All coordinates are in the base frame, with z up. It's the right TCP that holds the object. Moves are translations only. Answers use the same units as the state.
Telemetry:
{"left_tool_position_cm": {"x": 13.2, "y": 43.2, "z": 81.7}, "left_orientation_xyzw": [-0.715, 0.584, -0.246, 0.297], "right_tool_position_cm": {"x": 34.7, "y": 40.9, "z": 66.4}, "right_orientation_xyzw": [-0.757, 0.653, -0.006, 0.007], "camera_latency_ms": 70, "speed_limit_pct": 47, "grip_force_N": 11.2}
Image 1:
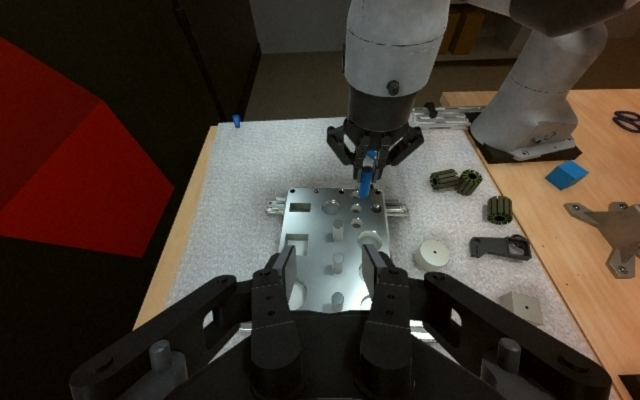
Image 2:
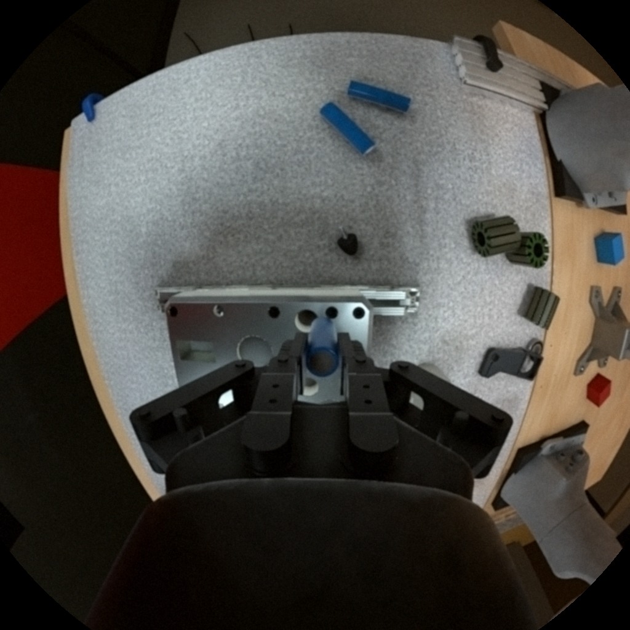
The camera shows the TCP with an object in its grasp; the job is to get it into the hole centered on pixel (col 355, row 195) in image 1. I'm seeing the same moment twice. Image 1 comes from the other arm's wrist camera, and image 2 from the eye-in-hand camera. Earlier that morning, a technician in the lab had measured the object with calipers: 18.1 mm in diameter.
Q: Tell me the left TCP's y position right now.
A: 43.2

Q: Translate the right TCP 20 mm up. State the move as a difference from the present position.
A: {"x": 0.0, "y": 0.0, "z": 2.0}
